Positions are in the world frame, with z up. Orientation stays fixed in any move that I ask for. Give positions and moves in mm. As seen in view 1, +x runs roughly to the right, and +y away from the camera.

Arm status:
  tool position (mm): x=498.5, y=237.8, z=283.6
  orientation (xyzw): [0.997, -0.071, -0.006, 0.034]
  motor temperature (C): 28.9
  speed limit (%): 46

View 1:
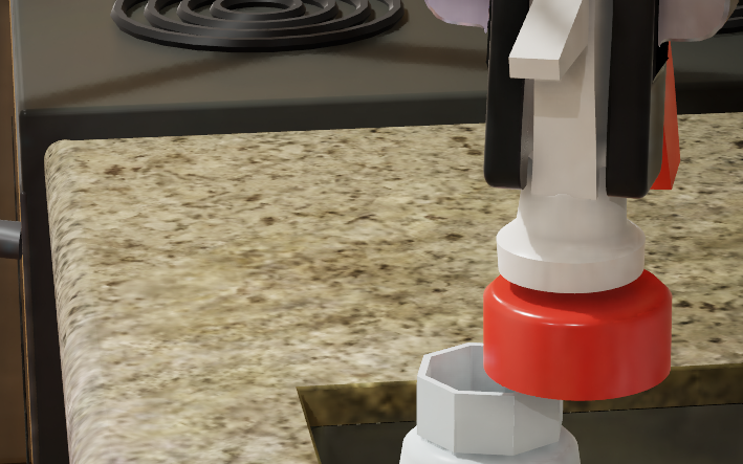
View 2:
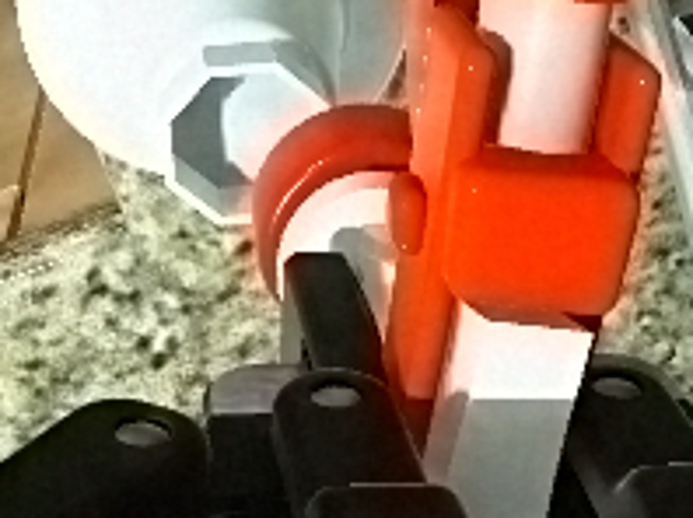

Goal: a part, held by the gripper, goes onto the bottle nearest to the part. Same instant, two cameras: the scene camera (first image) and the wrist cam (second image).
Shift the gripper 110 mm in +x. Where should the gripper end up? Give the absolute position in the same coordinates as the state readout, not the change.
x=608.5, y=237.8, z=283.6
